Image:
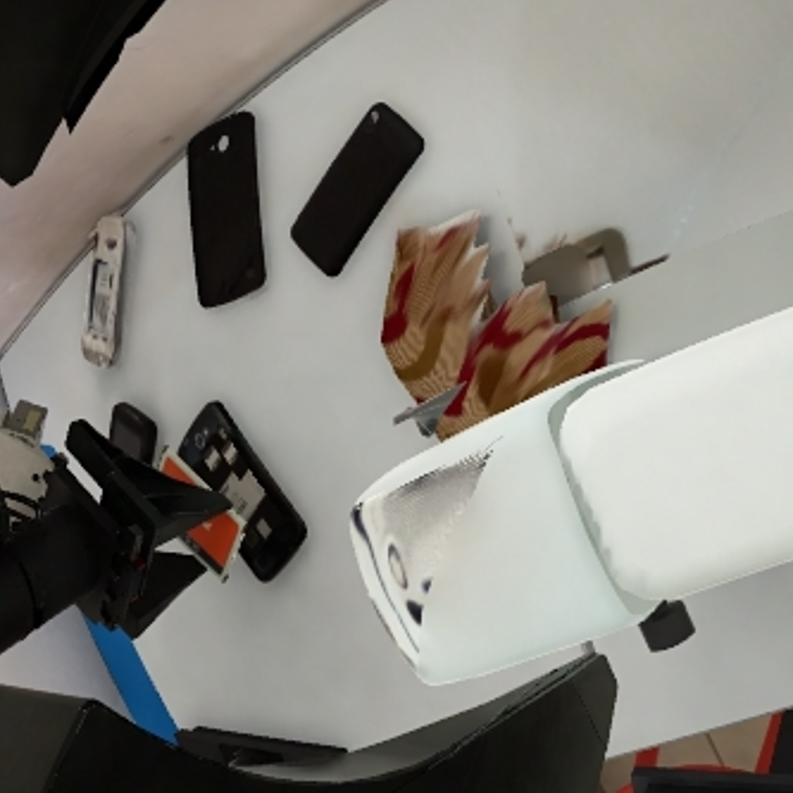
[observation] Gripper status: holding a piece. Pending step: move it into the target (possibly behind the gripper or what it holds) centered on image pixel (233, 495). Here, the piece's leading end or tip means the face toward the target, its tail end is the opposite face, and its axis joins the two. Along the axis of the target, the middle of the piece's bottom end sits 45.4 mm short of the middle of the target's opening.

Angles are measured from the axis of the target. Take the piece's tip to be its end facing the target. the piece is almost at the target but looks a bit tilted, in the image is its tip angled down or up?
its tip is angled up.
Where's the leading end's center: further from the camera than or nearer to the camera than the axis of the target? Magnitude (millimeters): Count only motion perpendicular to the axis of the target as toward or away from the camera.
Unclear from this view: somewhere between 10 mm nearer and 2 mm further. A closer look or another angle would help.
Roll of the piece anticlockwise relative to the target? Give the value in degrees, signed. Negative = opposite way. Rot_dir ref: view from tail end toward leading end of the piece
+11
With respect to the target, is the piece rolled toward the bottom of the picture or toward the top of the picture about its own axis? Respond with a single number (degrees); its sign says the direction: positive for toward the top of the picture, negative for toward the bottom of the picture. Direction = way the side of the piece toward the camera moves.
+11
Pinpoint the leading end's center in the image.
[195, 513]
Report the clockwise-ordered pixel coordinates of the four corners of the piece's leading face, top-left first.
[167, 444], [248, 523], [226, 581], [148, 505]
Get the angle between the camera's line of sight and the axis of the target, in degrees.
48
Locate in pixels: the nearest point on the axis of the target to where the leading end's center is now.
[191, 513]
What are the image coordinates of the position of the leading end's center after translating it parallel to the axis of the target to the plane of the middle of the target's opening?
[237, 495]
